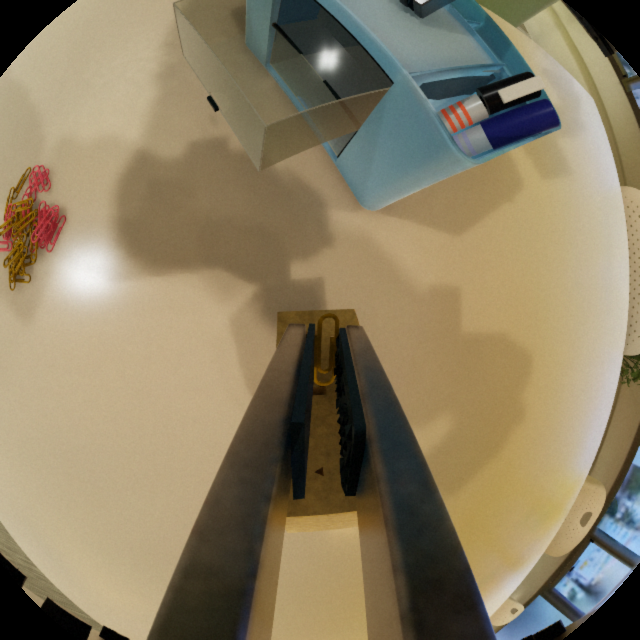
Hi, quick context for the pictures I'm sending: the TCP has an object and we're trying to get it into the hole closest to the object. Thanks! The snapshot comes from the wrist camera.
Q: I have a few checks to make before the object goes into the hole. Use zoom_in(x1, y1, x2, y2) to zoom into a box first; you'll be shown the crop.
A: zoom_in(260, 270, 390, 400)
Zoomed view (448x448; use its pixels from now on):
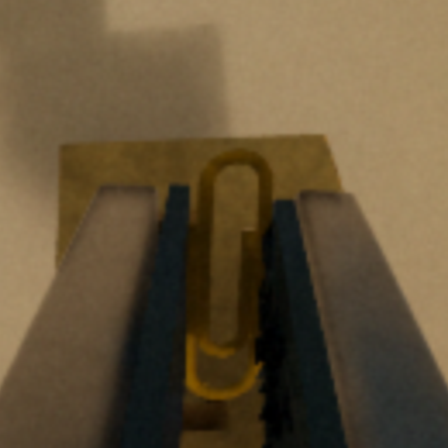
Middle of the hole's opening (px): [179, 418]
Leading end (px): [220, 398]
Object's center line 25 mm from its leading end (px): [228, 193]
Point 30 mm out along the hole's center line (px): [182, 211]
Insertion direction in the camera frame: [-0.03, 0.77, 0.64]
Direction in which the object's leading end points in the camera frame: [-0.02, 0.88, 0.47]
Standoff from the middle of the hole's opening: 2.8 mm
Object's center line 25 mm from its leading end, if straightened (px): [231, 226]
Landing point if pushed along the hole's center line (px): [219, 413]
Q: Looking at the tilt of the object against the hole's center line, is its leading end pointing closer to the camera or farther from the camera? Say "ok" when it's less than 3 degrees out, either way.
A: Closer
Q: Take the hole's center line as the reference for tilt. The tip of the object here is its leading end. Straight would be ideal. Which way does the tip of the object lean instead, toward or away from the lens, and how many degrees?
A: Toward the lens, 11°
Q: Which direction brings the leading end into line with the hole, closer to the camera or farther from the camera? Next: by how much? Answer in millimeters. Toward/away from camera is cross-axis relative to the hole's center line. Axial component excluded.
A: Closer, 0.8 mm
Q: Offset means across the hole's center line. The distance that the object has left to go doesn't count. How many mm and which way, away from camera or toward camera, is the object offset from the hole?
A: 0.8 mm away from the camera.
